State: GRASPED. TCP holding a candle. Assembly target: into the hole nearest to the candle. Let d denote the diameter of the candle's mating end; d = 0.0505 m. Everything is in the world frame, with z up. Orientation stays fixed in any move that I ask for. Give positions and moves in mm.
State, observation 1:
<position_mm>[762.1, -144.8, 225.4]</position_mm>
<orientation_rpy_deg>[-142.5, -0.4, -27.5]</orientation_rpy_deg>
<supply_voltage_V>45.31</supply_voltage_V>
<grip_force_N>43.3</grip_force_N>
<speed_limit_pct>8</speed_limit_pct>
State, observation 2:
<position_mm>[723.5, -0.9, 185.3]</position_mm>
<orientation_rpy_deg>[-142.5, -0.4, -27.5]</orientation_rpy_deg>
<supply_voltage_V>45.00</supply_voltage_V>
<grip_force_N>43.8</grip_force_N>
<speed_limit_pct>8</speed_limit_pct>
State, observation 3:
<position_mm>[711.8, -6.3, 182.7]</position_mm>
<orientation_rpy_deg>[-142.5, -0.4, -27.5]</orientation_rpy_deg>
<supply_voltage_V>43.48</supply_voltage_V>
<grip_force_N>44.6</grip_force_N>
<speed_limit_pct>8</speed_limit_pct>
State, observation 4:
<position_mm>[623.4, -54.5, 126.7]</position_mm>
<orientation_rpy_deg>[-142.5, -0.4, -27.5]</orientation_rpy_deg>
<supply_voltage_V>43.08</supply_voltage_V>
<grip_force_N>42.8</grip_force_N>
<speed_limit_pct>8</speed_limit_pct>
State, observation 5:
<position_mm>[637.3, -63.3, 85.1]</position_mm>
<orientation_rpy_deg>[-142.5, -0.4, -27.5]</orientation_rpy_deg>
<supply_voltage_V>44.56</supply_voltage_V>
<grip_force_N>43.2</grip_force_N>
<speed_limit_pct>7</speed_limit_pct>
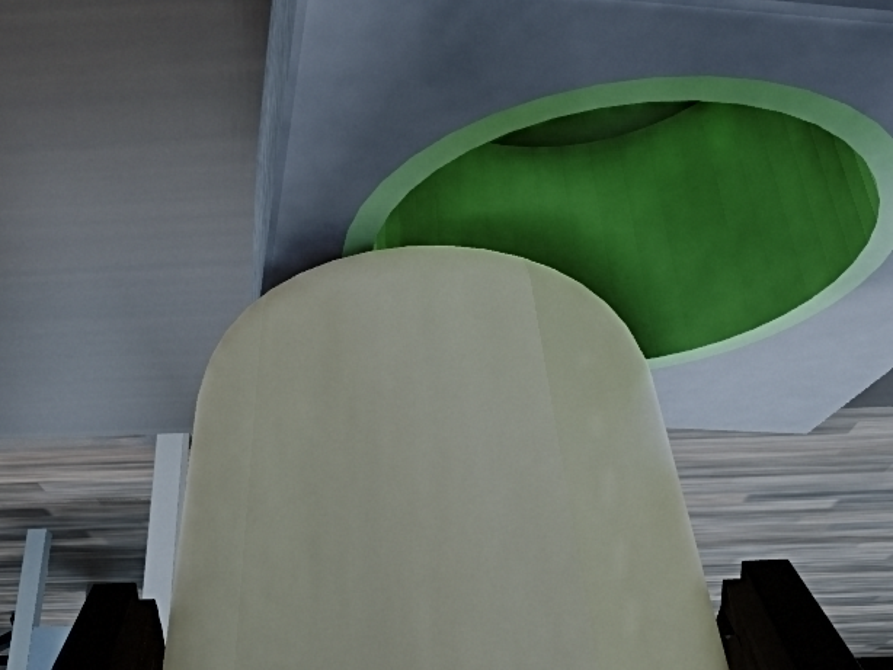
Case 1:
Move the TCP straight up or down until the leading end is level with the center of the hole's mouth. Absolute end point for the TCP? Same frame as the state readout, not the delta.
[637.3, -63.3, 77.2]
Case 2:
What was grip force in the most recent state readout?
43.2 N
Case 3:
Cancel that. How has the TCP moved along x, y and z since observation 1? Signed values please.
[-124.8, 81.5, -140.3]
